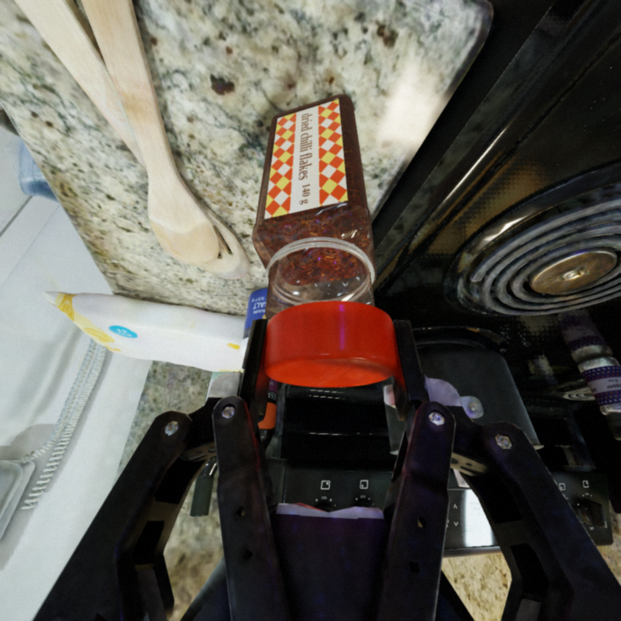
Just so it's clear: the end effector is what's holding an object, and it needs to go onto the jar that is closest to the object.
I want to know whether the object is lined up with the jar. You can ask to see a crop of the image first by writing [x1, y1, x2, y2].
[220, 200, 450, 430]
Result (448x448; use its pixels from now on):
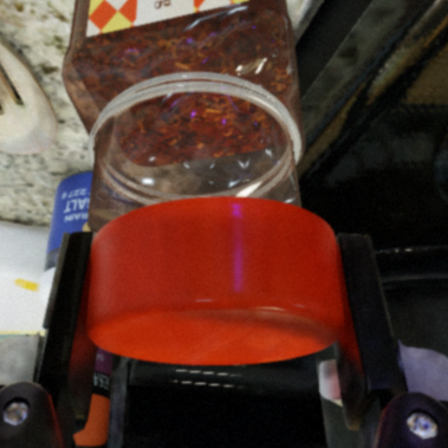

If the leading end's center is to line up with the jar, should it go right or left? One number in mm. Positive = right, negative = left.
-4.0

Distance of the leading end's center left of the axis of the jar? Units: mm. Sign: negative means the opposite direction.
-4.0

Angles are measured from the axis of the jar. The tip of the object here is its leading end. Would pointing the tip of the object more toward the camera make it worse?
Yes

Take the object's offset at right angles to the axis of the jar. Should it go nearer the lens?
Yes

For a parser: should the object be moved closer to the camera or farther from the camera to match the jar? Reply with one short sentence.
It should be moved closer to the camera.
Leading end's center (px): (211, 249)
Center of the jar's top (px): (194, 228)
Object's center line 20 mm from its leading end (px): (213, 333)
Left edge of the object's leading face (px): (93, 250)
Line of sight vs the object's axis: 67.3°
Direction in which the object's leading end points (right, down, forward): [0.01, -0.90, 0.44]
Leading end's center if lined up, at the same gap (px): (194, 245)
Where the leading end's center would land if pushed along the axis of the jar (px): (211, 233)
